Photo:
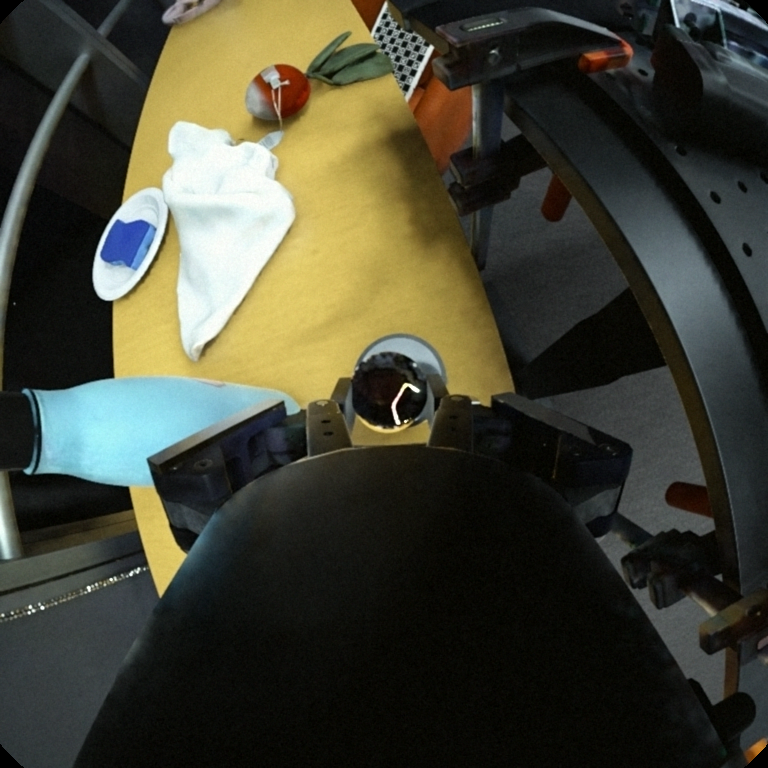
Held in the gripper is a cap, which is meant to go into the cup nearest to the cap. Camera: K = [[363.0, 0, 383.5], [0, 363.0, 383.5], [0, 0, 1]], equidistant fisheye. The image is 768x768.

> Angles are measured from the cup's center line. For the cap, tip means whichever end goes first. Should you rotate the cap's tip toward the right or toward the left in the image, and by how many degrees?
Toward the right, 14°
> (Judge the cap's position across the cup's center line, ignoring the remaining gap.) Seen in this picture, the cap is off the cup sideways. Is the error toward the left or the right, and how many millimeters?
Toward the left, 2.6 mm
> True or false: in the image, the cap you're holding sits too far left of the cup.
True
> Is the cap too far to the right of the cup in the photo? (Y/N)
N
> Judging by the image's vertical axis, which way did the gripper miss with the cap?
Down
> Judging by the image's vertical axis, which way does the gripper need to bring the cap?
Up
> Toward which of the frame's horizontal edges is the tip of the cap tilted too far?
Toward the bottom edge
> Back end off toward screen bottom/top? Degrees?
Toward screen top, 5°
